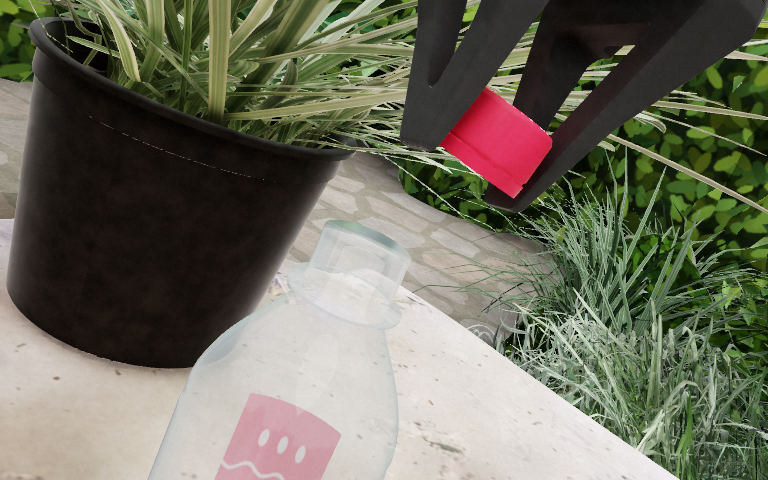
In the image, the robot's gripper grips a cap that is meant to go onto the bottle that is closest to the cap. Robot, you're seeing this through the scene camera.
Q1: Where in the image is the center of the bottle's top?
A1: (368, 241)
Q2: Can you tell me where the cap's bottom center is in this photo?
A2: (465, 162)
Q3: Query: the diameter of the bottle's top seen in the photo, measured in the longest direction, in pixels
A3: 94 px
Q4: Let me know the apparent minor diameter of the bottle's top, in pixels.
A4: 28 px
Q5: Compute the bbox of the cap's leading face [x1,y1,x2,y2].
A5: [416, 126, 514, 198]
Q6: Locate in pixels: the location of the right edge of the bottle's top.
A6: (411, 261)
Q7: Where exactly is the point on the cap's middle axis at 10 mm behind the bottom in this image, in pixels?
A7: (488, 131)
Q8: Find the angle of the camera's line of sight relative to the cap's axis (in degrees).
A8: 89°
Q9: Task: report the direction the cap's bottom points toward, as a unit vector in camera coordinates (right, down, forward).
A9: [-0.58, 0.80, 0.16]
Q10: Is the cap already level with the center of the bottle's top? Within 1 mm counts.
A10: No
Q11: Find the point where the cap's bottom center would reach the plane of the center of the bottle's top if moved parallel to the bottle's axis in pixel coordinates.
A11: (420, 257)
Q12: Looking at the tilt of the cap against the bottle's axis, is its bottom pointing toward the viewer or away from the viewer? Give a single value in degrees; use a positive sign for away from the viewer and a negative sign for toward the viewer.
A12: -8
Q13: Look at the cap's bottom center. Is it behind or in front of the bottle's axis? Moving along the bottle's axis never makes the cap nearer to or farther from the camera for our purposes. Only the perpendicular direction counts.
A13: Behind
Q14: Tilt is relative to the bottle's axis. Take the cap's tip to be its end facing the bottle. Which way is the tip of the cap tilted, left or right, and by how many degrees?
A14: Left, 12 degrees
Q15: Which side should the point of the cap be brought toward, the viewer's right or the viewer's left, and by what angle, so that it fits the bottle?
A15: The viewer's right, 12°
